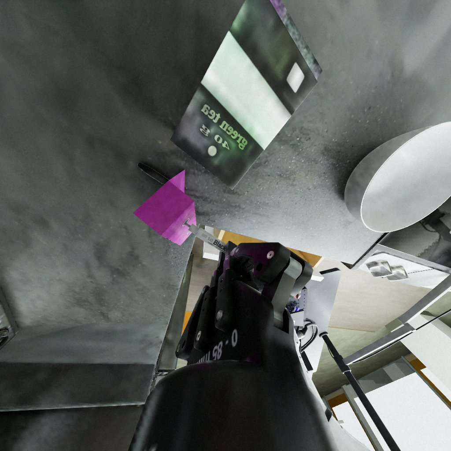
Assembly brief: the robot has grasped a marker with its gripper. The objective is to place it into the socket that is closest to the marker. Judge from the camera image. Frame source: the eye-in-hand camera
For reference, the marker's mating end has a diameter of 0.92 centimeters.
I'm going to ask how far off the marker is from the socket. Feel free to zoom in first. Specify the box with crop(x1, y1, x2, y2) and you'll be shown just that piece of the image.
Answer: crop(130, 190, 230, 290)
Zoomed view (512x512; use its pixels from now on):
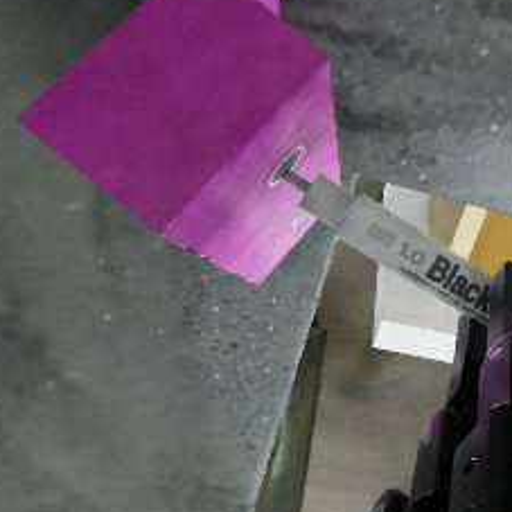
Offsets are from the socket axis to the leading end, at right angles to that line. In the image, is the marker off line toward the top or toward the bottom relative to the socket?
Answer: Toward the bottom
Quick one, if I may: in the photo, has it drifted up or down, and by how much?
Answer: Down, 1.8 mm
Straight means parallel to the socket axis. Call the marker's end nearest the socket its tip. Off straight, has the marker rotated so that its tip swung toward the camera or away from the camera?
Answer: Toward the camera
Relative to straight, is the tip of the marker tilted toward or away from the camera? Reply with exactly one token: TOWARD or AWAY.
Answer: TOWARD
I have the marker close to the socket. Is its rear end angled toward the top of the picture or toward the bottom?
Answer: Top
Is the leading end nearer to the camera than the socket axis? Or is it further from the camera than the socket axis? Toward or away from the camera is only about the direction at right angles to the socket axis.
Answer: Nearer
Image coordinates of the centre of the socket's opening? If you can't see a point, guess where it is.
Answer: [286, 165]
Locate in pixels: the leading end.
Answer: [282, 172]
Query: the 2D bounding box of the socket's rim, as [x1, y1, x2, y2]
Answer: [270, 148, 302, 183]
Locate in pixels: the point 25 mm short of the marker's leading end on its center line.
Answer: [373, 230]
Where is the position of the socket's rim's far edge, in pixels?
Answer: [290, 169]
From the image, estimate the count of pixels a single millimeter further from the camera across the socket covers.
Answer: 0.9
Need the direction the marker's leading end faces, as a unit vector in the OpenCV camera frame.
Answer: [-0.82, -0.55, -0.19]
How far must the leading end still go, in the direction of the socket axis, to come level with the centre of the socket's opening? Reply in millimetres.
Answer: 2.1 mm
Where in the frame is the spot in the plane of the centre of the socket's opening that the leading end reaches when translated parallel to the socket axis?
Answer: [276, 166]
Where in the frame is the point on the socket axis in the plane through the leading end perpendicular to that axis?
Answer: [293, 171]
